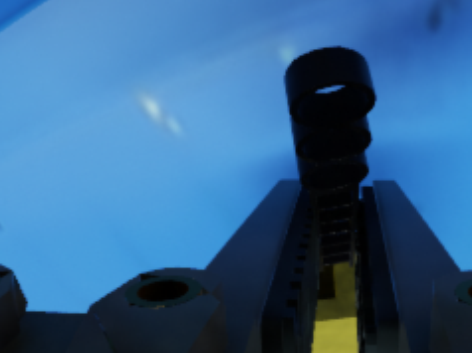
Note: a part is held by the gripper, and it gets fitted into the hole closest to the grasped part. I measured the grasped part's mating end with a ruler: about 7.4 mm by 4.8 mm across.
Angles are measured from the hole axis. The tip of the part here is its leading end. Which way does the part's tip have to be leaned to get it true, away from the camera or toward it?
Toward

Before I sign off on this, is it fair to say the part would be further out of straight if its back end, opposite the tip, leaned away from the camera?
No

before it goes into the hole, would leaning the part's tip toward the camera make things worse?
no

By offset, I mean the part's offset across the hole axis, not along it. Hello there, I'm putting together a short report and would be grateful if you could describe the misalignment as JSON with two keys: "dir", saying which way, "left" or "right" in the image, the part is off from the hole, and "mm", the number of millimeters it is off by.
{"dir": "right", "mm": 7}

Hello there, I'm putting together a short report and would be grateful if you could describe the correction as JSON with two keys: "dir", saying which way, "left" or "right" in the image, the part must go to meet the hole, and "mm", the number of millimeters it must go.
{"dir": "left", "mm": 7}

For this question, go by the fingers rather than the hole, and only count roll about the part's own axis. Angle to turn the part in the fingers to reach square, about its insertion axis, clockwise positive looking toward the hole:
+10°

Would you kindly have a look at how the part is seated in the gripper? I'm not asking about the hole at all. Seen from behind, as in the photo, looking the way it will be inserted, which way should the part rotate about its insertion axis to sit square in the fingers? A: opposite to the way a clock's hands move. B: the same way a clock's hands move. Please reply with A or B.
B

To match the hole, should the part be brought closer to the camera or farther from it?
Closer

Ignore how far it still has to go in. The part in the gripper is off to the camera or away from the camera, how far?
Away from the camera, 1 mm.

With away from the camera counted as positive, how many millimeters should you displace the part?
-1 mm
